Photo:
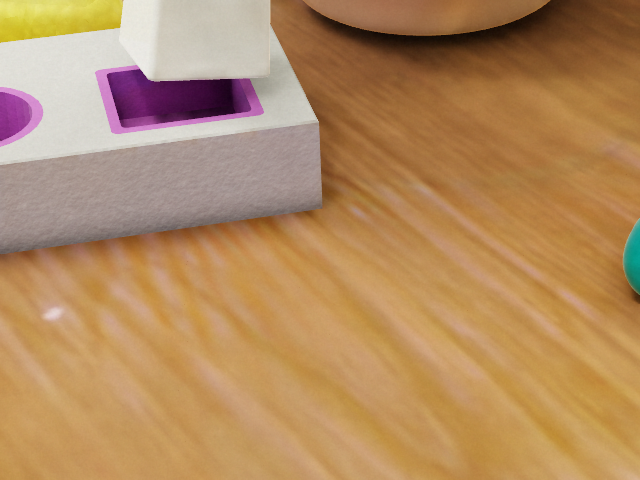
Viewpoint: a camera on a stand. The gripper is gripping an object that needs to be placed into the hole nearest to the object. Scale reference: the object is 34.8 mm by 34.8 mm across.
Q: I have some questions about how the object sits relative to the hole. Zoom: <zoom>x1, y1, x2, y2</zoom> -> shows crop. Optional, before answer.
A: <zoom>50, 0, 410, 360</zoom>
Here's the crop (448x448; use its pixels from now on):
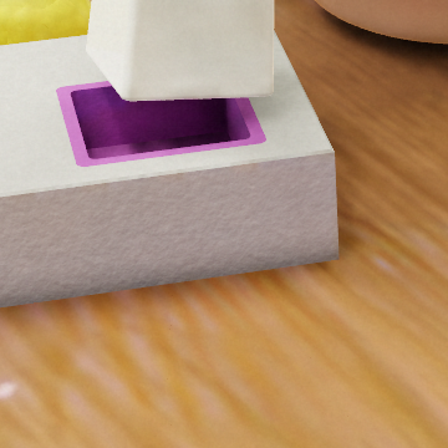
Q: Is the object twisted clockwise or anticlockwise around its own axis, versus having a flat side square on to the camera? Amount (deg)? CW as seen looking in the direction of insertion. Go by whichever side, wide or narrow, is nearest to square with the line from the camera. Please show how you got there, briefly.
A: Across its bottom, its midline runs from (103, 76) to (251, 72)
Square to the camera, that would run from (100, 69) to (255, 79)
So it's rolled about 17° anticlockwise
=> anticlockwise, 17°
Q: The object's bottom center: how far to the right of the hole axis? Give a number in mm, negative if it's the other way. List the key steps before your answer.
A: Bottom at (178, 74), hole at (158, 114)
Gap along the axis ≈ 7.6 mm
Pushed straight in, it lands at (180, 104)
Its miss has a component of 22.4 px to the right
Scale that way ≈ 4.43 px/mm
Offset = 22.4 / 4.43 = 5.1 mm
=> 5.1
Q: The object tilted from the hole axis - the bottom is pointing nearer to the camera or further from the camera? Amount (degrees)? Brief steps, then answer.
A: Bottom at (178, 74)
10 mm back along its center line: (180, 32)
If it were straight, that would be at (174, 33)
The difference has a component of 1.9 px further from the camera
At about 1.82 px/mm, that's 1.9 / 1.82 = 1.0 mm
Its top leans asin(1.0 / 10) = 6° that way, so its bottom points nearer to the camera
=> nearer, 6°
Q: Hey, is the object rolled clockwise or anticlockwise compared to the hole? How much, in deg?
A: anticlockwise, 7°
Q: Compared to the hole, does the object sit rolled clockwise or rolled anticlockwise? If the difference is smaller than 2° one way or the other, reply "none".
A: anticlockwise
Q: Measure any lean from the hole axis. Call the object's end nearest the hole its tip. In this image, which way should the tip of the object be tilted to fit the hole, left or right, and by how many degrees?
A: Right, 8 degrees
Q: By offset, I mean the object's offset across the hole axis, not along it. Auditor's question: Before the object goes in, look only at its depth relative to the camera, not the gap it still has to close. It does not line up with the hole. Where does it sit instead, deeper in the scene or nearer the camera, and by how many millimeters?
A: Deeper in the scene, 4.0 mm
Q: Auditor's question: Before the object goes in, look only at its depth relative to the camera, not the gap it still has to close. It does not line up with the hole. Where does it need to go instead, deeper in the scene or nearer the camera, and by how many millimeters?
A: Nearer the camera, 4.0 mm
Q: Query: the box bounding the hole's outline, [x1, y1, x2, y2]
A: [69, 71, 252, 160]
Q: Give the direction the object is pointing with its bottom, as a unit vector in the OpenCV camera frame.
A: [-0.09, 0.91, 0.40]
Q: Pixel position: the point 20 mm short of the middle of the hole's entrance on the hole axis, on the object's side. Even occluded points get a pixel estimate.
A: (151, 32)
